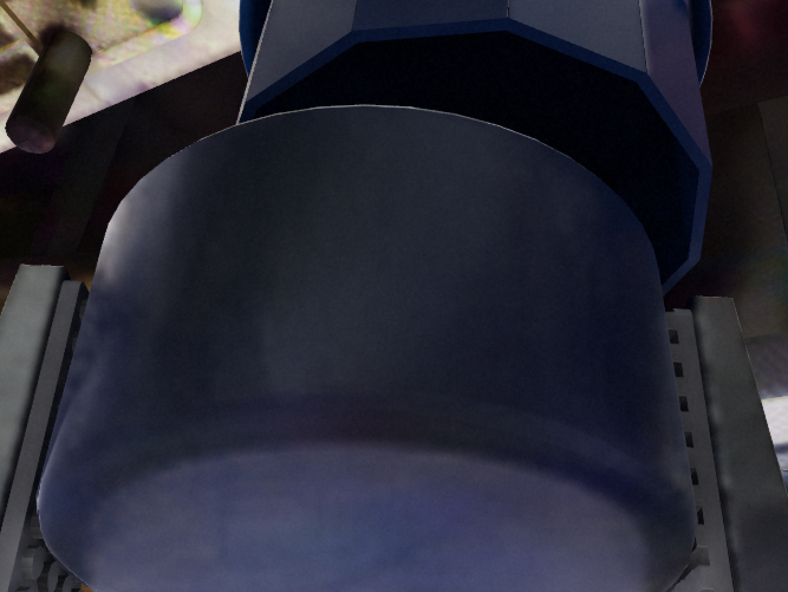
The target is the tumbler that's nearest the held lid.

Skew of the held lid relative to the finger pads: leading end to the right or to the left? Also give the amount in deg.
0°
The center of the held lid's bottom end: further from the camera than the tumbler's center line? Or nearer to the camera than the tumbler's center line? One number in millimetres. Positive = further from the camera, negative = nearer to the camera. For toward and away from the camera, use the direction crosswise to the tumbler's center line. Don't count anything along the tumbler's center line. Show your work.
Leading end at [381, 307], tumbler at [461, 227]
Gap along the axis ≈ 8.2 mm
Pushed straight on, it lands at [387, 256]
Its miss has a component of 35.5 px further from the camera
Scale that way ≈ 5.4 px/mm
Offset = 35.5 / 5.4 = 6.6 mm
=> 6.6
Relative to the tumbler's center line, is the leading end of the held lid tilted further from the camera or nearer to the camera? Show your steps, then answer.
Leading end at [381, 307]
30 mm back along its center line: [370, 539]
If it were straight, that would be at [354, 533]
The difference has a component of 5.3 px further from the camera
At about 4.02 px/mm, that's 5.3 / 4.02 = 1.3 mm
Its back end leans asin(1.3 / 30) = 2° that way, so its leading end points nearer to the camera
=> Nearer
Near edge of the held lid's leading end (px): [390, 100]
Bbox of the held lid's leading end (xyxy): [103, 101, 657, 433]
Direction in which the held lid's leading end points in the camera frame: [0.02, -0.83, 0.55]
